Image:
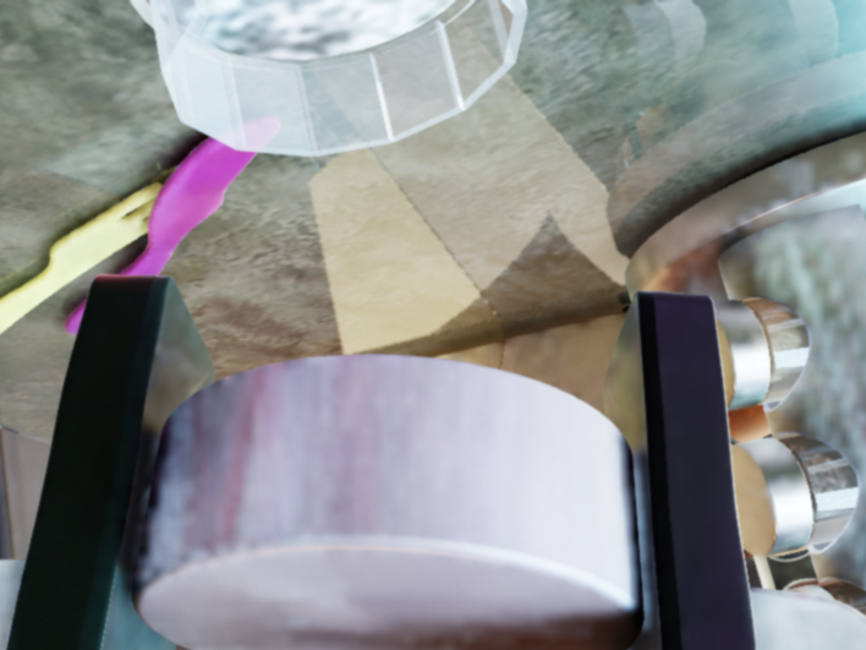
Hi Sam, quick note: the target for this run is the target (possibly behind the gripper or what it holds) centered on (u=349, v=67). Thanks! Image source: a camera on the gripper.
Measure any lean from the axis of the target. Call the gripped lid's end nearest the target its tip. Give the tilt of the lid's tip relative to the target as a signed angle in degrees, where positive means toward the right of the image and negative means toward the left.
+14°

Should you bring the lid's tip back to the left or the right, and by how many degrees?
The left, 14°

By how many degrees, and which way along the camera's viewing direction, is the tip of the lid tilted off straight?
16° away from the camera

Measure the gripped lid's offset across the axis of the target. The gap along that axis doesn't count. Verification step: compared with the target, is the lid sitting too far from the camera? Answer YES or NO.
YES

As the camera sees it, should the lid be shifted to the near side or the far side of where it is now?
the near side

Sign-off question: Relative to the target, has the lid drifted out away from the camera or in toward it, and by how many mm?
Out away from the camera, 1.7 mm

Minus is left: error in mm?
-3.6 mm

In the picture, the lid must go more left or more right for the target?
More right

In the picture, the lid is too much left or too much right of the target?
Too much left
